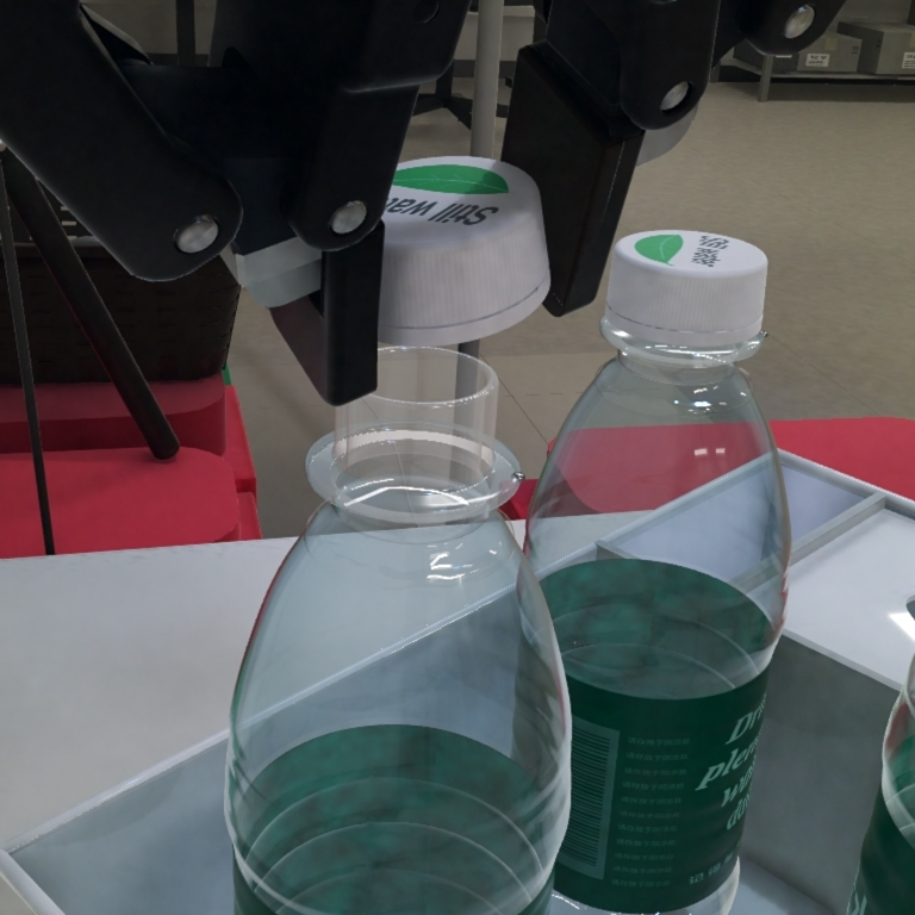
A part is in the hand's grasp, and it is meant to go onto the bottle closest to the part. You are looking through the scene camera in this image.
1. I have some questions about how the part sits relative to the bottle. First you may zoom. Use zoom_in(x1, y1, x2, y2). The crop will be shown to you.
zoom_in(250, 120, 670, 540)
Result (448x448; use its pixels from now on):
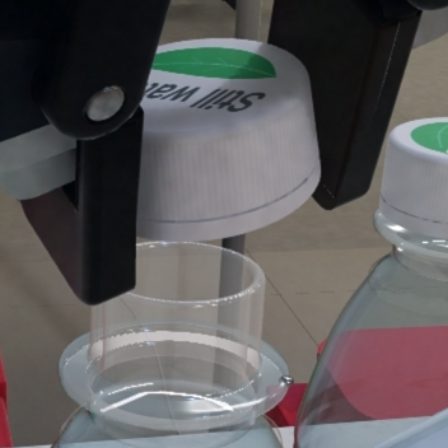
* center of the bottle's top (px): [178, 270]
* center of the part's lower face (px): [205, 182]
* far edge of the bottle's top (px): [180, 239]
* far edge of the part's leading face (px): [204, 131]
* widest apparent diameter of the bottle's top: 175 px
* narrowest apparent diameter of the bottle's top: 65 px
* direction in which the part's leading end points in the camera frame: [0.11, 0.81, 0.58]
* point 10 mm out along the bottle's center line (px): [181, 204]
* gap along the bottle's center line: 13.0 mm
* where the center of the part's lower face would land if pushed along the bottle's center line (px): [200, 268]
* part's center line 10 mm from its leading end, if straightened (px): [209, 113]

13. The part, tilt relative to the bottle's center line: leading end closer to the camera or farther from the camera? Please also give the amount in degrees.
10 deg farther

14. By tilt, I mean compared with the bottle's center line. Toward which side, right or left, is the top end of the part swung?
left

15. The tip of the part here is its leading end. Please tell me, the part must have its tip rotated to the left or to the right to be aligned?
To the left.

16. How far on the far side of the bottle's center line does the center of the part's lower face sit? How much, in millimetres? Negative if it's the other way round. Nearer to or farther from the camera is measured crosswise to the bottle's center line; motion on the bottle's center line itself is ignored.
1.3

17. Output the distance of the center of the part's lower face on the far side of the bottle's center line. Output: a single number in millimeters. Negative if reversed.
1.3
